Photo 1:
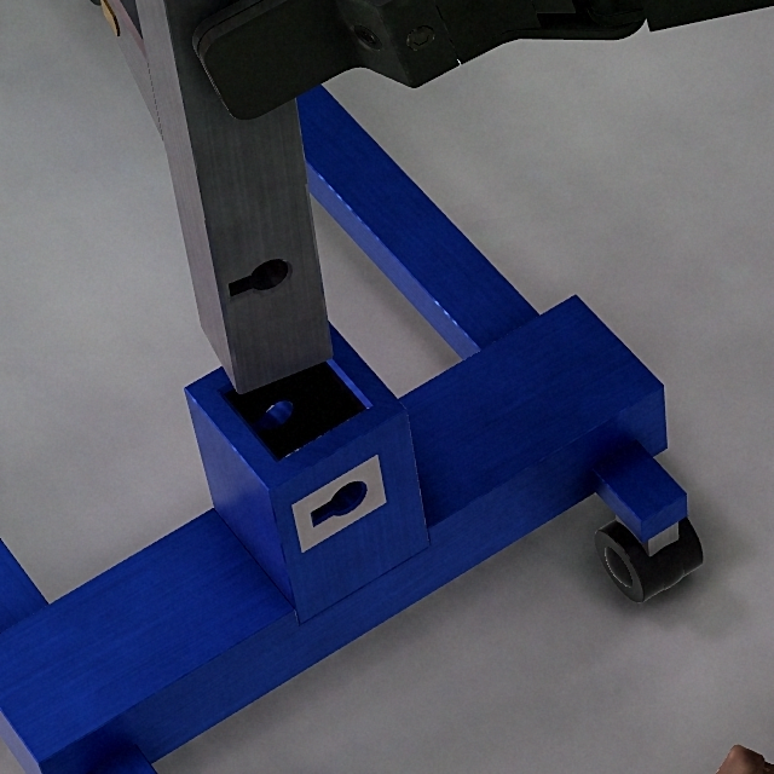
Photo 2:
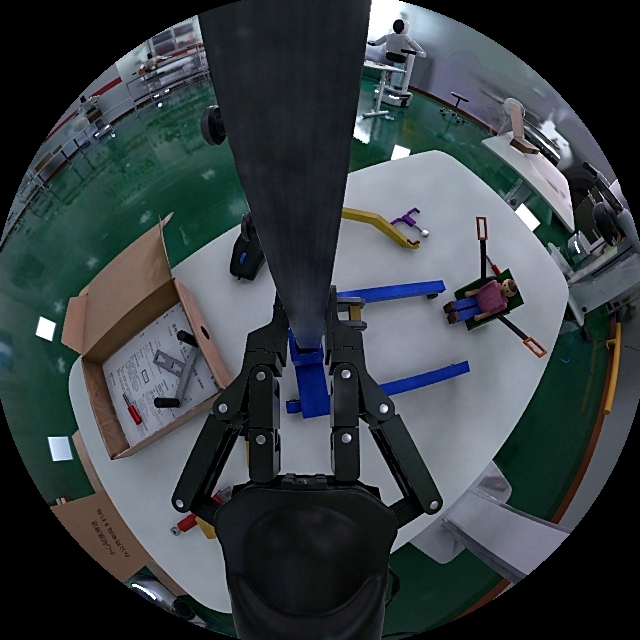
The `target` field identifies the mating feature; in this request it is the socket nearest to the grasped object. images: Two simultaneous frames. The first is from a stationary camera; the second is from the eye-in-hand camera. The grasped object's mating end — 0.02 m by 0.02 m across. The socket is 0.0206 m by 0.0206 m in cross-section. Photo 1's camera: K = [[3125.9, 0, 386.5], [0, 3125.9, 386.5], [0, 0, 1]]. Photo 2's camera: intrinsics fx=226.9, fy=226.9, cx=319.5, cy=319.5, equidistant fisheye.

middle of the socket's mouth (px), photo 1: (294, 398)
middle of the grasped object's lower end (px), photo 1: (267, 343)
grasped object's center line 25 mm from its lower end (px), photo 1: (252, 258)
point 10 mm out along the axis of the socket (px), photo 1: (287, 366)
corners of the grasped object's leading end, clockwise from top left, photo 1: (200, 326), (294, 289), (335, 360), (239, 398)
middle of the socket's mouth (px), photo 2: (305, 343)
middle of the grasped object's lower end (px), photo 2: (309, 337)
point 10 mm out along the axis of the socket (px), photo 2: (305, 340)
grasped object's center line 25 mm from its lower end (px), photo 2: (309, 331)
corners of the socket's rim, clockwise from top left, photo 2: (293, 334), (314, 331), (317, 352), (296, 355)
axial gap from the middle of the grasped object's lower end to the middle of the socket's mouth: 13 mm
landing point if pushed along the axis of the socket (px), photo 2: (309, 341)
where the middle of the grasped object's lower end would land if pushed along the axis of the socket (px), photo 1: (276, 386)
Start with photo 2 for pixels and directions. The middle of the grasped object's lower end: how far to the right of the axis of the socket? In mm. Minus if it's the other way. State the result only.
4
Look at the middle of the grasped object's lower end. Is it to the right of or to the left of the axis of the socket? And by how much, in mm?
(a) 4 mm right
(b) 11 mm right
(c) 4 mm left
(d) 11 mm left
a
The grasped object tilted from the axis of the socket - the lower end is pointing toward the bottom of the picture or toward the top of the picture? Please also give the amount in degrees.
1° up
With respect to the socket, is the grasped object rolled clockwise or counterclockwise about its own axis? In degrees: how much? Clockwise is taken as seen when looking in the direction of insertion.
9° clockwise
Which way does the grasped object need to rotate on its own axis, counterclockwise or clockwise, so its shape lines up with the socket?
counterclockwise
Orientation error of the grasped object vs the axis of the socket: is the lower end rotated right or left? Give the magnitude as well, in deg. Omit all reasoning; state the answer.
0°
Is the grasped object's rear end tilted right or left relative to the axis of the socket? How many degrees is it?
0°
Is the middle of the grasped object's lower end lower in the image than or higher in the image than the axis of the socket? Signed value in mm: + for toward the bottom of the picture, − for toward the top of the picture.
-2
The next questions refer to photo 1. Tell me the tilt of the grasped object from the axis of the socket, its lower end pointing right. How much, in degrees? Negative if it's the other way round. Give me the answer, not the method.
-1
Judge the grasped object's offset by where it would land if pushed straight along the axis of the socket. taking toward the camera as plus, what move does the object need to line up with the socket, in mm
+4 mm
